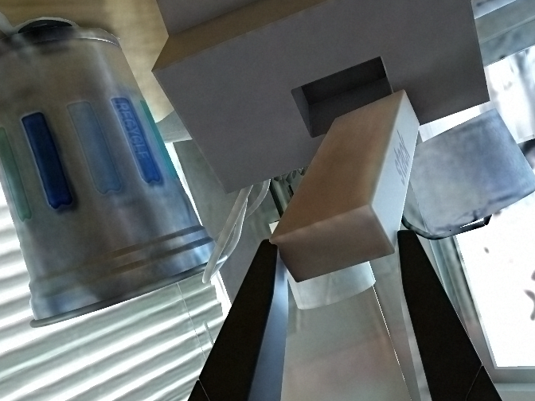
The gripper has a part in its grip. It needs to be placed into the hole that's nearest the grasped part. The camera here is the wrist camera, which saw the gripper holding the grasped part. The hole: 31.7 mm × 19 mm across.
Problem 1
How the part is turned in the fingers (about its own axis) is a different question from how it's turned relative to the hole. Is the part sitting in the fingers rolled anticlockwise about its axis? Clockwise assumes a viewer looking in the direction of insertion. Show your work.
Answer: Across its leading end, its midline runs from [343, 135] to [412, 106]
Square in the fingers, that would run from [339, 122] to [415, 120]
So it's rolled about 22° anticlockwise
Answer: Yes
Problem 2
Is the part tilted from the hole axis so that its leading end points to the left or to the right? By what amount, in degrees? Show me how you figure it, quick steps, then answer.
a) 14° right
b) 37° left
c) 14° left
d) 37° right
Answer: Leading end at [376, 121]
50 mm back along its center line: [350, 191]
If it were straight, that would be at [401, 207]
The difference has a component of 45.1 px to the left
At about 3.82 px/mm, that's 45.1 / 3.82 = 11.8 mm
Its back end leans asin(11.8 / 50) = 14° that way, so its leading end points to the right
Answer: a
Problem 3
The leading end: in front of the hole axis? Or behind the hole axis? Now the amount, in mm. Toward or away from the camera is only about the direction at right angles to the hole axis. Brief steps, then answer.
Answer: Leading end at [376, 121], hole at [345, 98]
Gap along the axis ≈ 4.4 mm
Pushed straight in, it lands at [375, 115]
Its miss has a component of 23.7 px away from the viewer
Scale that way ≈ 2.74 px/mm
Offset = 23.7 / 2.74 = 8.6 mm
Answer: Behind, 8.6 mm
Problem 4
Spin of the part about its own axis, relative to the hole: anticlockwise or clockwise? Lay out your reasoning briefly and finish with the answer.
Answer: Across its leading end, its midline runs from [343, 135] to [412, 106]
Matched to the hole, that would run from [341, 130] to [414, 111]
So it's rolled about 8° anticlockwise
Answer: Anticlockwise
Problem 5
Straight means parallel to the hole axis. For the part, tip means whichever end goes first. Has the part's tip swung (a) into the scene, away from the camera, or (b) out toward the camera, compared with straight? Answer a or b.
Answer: a
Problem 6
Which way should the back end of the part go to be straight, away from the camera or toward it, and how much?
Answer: Away from the camera, 9 degrees.
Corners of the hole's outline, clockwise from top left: [289, 90], [381, 55], [398, 107], [311, 138]
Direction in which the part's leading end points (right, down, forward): [0.19, -0.55, 0.82]
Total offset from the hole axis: 12.1 mm
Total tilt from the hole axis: 16°
